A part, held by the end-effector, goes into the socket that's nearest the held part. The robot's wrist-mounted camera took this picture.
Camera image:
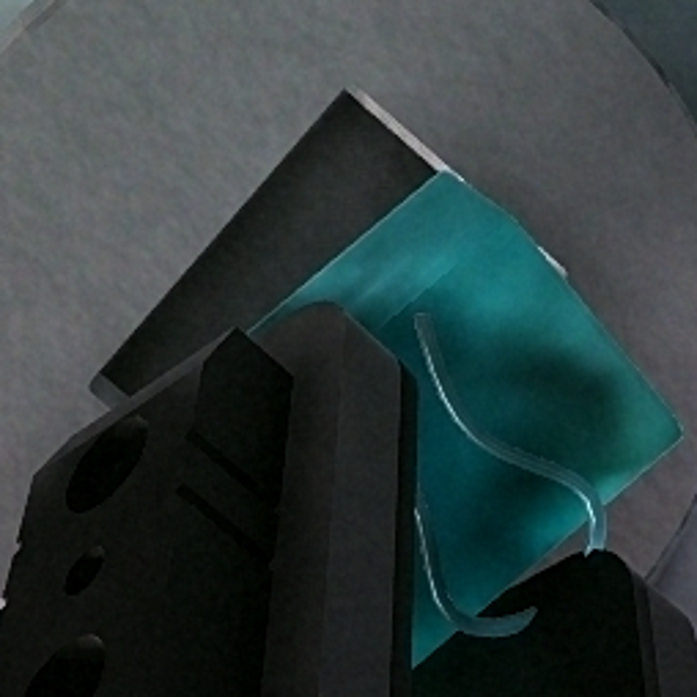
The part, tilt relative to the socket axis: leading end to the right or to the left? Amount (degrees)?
7° left
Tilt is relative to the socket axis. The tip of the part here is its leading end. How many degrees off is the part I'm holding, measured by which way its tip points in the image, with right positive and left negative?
-7°
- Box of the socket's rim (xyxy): [85, 80, 570, 576]
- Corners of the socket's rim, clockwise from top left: (350, 80), (570, 274), (310, 576), (85, 387)
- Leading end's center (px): (368, 378)
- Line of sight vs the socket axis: 15°
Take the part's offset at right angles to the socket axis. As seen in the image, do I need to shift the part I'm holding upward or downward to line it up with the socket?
upward
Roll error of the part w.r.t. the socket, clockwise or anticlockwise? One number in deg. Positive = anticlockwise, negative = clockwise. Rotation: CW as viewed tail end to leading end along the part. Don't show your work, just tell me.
-10
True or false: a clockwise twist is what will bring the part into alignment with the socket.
False
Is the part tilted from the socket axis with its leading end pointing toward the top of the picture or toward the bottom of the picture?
Up
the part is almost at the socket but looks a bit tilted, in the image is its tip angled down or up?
its tip is angled up.
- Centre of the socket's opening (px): (330, 330)
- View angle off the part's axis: 27°
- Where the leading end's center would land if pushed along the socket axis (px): (346, 352)
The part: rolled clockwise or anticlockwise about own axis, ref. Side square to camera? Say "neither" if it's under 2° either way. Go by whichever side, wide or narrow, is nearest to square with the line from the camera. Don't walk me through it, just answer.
Clockwise
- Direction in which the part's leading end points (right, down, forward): [-0.23, -0.19, 0.95]
